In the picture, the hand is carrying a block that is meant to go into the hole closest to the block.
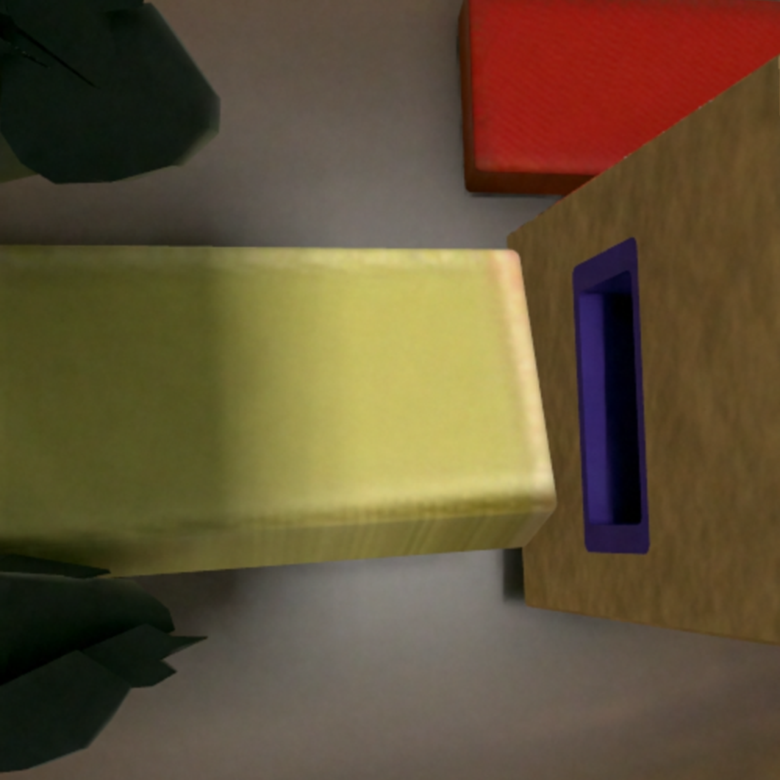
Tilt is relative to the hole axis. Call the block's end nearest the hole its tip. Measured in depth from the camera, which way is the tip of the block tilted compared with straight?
Toward the camera
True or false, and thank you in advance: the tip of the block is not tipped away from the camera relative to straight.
True
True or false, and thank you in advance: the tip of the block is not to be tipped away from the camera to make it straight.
False
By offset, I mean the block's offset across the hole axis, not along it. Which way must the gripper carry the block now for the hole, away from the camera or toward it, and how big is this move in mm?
Away from the camera, 12.3 mm.
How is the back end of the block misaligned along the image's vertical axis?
Tilted down
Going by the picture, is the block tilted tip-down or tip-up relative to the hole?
tip-up
